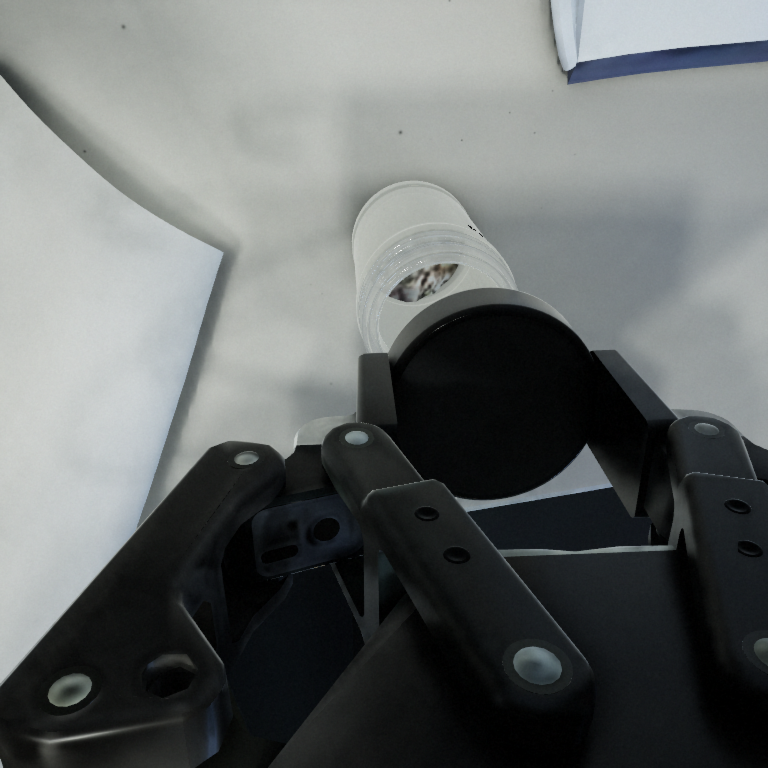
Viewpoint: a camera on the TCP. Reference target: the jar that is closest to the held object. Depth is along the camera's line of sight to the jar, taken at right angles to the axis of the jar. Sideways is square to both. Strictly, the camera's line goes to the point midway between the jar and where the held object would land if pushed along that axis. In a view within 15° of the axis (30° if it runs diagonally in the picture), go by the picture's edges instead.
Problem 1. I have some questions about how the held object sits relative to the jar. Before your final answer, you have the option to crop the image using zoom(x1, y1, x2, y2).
zoom(300, 210, 650, 560)
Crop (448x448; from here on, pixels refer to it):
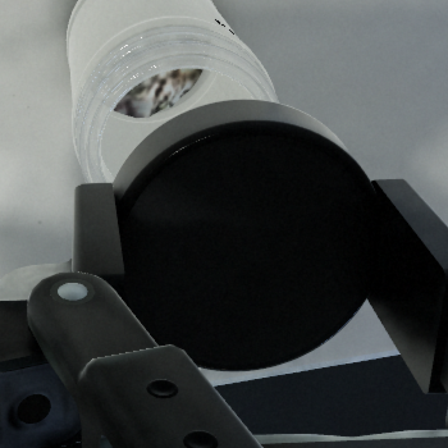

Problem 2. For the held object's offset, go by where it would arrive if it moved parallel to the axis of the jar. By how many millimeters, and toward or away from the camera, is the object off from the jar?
5.8 mm away from the camera.

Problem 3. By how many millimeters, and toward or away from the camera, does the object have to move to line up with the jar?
5.8 mm toward the camera.
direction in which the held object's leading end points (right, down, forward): [-0.05, -0.42, 0.91]
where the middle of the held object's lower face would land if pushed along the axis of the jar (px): [210, 169]

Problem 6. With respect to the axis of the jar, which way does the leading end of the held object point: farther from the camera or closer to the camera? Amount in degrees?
farther, 1°
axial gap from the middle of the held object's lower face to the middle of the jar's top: 28.5 mm
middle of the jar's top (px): [185, 152]
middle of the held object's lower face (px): [234, 225]
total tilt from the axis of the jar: 1°
